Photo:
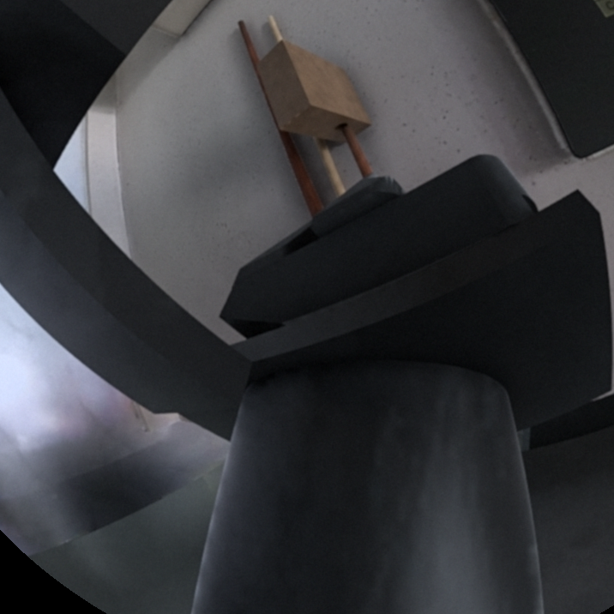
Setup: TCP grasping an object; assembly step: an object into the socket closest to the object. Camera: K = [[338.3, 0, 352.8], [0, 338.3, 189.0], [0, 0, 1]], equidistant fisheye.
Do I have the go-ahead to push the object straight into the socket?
No. Move the object 2 mm left and 2 mm closer to the camera. Then push it straight in.
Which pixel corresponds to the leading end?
(345, 128)
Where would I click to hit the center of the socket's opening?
(340, 127)
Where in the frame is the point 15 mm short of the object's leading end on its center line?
(358, 155)
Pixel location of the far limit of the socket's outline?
(342, 130)
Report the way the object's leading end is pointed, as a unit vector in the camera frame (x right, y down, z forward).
[-0.40, -0.89, 0.24]
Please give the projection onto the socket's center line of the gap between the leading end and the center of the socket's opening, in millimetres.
1
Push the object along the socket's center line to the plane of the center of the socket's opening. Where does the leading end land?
(345, 126)
